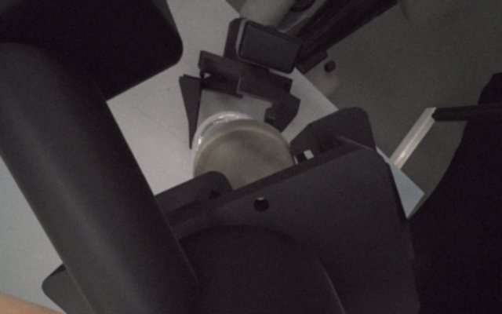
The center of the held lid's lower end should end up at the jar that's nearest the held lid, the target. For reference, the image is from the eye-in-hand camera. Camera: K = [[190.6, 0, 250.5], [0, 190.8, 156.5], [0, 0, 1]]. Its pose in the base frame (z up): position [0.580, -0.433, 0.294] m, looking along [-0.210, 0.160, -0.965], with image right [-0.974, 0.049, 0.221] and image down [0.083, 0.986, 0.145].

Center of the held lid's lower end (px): (245, 168)
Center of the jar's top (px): (234, 152)
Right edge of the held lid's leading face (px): (293, 169)
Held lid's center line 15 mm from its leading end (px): (245, 175)
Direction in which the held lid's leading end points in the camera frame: [-0.03, -0.35, 0.93]
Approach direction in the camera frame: [-0.22, -0.15, 0.96]

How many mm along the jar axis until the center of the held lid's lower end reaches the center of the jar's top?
Unclear when looking along the axis: about 28 to 48 mm. A look from the side would settle it.
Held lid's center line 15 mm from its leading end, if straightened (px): (248, 172)
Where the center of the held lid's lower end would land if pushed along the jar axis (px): (239, 162)

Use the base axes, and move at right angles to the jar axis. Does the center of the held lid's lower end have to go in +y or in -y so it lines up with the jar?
-y

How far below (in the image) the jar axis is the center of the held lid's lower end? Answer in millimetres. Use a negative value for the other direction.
9.7

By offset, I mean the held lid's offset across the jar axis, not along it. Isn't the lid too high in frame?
No

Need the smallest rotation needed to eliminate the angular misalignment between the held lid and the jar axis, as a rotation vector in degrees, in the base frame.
[12, -12, 0]

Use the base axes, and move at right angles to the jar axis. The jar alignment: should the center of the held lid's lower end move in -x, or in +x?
+x

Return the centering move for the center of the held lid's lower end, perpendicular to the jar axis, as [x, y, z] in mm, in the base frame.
[4.5, -10.0, 0.0]

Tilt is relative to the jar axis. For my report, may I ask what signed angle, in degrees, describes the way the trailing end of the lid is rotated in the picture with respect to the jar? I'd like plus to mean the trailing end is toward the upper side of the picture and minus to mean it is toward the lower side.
-12°
